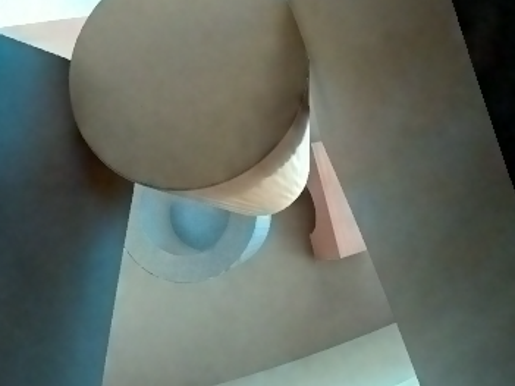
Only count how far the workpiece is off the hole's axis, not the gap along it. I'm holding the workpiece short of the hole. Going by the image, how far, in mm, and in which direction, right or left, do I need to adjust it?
25.8 mm, left
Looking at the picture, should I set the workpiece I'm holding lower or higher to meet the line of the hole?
lower
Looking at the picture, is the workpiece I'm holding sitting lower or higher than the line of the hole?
higher
